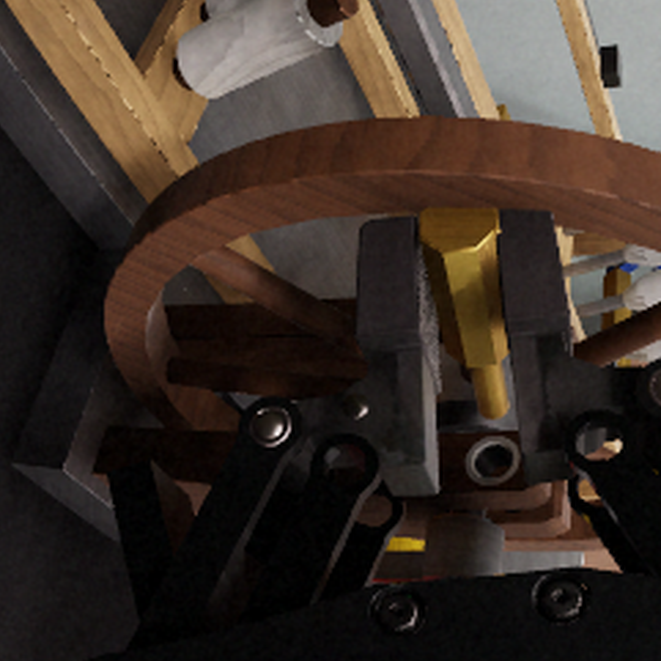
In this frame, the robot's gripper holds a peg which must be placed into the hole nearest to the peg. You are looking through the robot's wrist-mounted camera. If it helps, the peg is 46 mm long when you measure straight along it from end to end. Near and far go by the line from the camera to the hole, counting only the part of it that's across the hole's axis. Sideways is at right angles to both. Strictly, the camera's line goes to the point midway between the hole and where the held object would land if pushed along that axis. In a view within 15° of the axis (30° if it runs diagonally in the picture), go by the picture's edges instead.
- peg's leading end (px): (494,408)
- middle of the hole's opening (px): (492,460)
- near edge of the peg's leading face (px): (501,420)
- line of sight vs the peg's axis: 31°
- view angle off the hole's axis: 31°
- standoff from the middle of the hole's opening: 0.0038 m
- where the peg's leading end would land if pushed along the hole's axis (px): (501,419)
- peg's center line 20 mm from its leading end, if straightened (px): (452,344)

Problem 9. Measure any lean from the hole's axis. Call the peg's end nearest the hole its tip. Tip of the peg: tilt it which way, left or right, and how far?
11° to the right

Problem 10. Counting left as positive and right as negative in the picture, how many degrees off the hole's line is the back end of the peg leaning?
-11°

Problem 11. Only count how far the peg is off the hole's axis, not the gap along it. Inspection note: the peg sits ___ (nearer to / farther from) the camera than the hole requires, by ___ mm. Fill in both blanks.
Farther from, 5.8 mm

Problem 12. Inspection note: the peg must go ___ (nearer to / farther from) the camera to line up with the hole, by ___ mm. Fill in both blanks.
Nearer to, 5.8 mm
